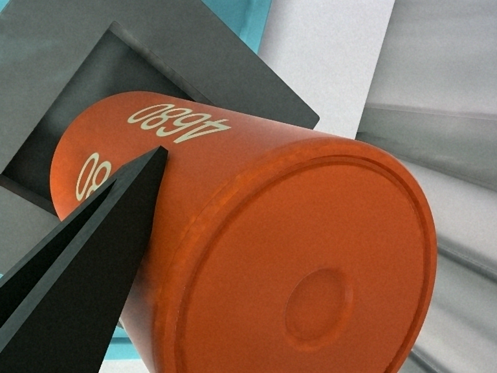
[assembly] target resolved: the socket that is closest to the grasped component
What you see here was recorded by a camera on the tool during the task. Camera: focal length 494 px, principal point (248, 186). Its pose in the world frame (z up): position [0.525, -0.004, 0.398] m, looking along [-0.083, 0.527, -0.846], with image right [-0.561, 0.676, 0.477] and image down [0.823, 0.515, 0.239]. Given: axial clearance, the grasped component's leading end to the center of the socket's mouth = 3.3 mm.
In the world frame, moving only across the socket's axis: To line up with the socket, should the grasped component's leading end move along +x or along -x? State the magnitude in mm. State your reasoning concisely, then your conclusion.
Move right ≈ -0.1 mm, along [-0.64, 0.77, 0.00]
Move toward the bottom of the picture ≈ -5.7 mm, along [0.77, 0.64, 0.00]
x: -0.1 × -0.64 + -5.7 × 0.77 = -4.3 mm
Final answer: -x, 4.3 mm
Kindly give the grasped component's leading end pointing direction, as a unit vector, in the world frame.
[0.01, -0.01, -1.00]
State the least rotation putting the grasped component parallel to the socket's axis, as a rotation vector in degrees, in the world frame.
[1, 1, 0]
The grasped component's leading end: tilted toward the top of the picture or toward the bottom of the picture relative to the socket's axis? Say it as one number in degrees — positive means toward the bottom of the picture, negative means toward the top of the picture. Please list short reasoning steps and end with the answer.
Leading end at (139, 177)
50 mm back along its center line: (221, 236)
If it were straight, that would be at (217, 236)
The difference has a component of 0.2 px toward the bottom of the picture
At about 4.97 px/mm, that's 0.2 / 4.97 = 0.0 mm
Its tail end leans asin(0.0 / 50) = 0° that way
Final answer: 0
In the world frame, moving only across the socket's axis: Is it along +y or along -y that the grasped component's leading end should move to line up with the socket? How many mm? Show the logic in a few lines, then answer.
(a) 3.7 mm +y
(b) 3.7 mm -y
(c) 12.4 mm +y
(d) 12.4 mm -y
Move right ≈ -0.1 mm, along [-0.64, 0.77, 0.00]
Move toward the bottom of the picture ≈ -5.7 mm, along [0.77, 0.64, 0.00]
y: -0.1 × 0.77 + -5.7 × 0.64 = -3.7 mm
Final answer: b
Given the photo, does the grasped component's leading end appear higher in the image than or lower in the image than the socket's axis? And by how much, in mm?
Lower, 5.7 mm
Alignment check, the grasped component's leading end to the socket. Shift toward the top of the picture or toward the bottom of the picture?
Up
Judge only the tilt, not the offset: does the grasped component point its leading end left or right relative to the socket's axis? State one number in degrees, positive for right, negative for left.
-1
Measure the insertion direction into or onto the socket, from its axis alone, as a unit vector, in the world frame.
[0.00, 0.00, -1.00]
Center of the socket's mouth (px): (134, 154)
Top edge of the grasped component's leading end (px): (134, 90)
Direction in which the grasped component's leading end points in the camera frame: [-0.49, -0.24, 0.84]
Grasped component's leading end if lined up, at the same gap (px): (138, 156)
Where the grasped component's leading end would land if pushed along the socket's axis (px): (136, 174)
